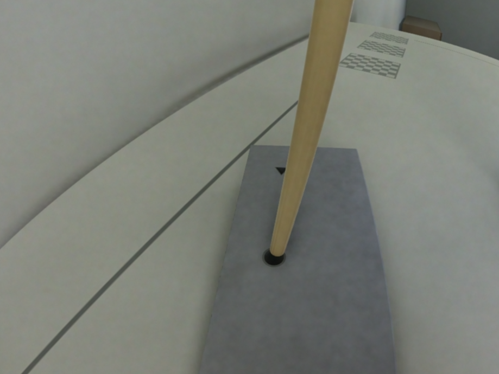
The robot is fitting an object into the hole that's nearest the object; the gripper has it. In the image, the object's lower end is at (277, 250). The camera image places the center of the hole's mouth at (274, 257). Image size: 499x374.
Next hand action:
Tilt the object's upper end 6 degrees left and 8 degrees away from the camera, pivoting on its lower end. Move the object 1.0 mm left and 1.2 mm toward the camera. Then guide it straight in.
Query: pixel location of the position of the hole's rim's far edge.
(274, 248)
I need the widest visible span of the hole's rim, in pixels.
20 px
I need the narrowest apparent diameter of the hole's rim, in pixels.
16 px
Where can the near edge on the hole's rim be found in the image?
(274, 265)
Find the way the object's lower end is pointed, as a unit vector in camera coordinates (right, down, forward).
[-0.07, 0.66, 0.74]
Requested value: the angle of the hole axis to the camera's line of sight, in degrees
32 degrees
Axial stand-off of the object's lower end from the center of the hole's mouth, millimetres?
2.1 mm
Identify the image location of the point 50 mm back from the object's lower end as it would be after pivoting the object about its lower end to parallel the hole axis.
(276, 112)
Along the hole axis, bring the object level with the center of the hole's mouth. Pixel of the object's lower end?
(277, 253)
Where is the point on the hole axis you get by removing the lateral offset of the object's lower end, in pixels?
(274, 253)
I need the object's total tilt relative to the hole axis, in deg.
10 degrees
